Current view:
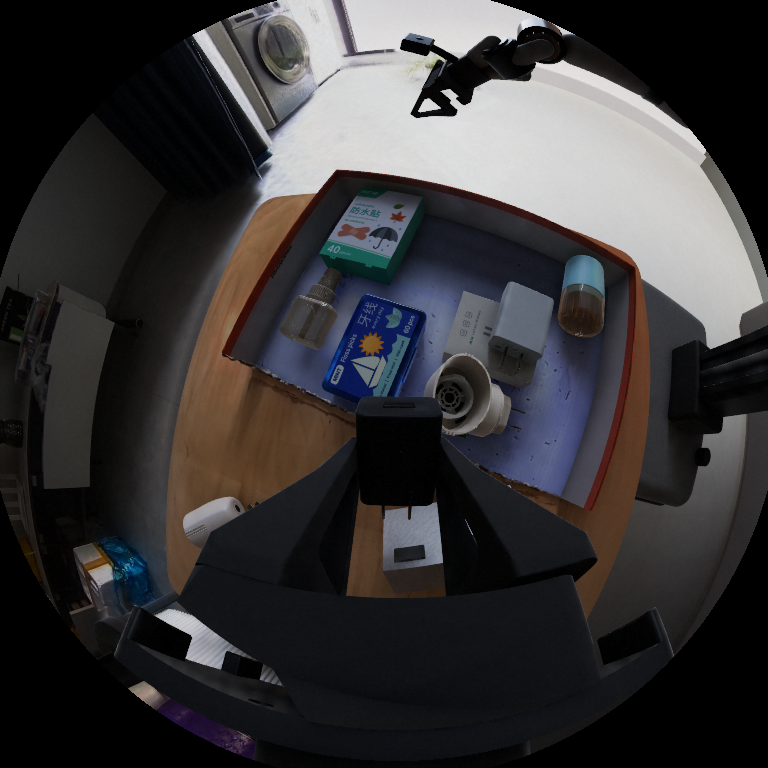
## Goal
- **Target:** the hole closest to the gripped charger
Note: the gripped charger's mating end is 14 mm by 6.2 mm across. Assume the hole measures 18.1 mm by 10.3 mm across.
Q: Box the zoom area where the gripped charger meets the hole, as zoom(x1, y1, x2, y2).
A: zoom(300, 400, 500, 600)
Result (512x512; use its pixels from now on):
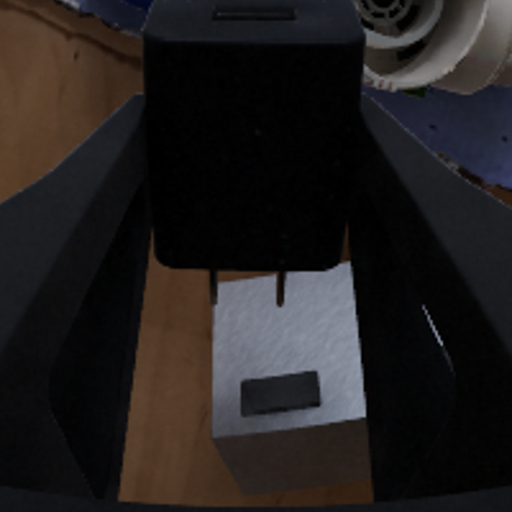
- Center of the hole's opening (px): (280, 393)
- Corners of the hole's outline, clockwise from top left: (240, 380), (317, 369), (321, 406), (240, 417)
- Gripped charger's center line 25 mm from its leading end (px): (249, 196)
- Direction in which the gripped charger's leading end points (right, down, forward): [0.00, 0.95, 0.31]
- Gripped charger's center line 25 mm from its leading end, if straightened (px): (217, 209)
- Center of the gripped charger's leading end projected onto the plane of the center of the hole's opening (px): (278, 387)

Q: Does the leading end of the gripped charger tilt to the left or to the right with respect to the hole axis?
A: Left

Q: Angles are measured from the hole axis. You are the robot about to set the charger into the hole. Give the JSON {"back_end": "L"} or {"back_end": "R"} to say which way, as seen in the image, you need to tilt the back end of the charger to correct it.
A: {"back_end": "L"}

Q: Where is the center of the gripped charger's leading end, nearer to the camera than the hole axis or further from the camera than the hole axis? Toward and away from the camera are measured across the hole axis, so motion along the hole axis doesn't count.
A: Further

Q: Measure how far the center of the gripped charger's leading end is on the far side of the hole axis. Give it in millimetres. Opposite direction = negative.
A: 1.7

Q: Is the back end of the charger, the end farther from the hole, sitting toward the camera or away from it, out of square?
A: Away from it

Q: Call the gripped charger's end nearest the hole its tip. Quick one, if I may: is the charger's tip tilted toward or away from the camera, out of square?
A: Toward

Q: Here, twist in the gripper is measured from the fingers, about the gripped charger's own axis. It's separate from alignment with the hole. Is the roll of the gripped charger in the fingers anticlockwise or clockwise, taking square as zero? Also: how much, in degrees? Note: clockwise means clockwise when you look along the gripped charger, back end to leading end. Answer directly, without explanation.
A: 1° clockwise
